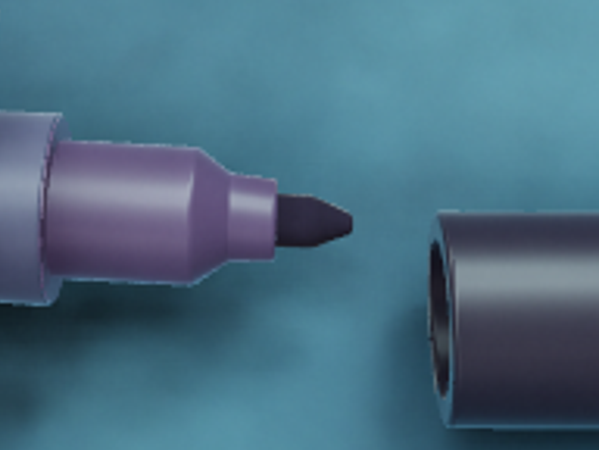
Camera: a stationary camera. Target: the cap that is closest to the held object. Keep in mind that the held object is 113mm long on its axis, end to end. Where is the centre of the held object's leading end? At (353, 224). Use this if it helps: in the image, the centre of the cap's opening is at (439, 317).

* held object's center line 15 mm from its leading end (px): (177, 214)
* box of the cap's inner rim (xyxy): [429, 241, 449, 396]
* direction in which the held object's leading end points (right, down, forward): [0.99, 0.03, -0.12]
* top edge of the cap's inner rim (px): (435, 240)
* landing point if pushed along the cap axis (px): (435, 223)
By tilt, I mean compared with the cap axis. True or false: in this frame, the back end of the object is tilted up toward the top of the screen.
True
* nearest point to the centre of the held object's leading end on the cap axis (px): (355, 317)
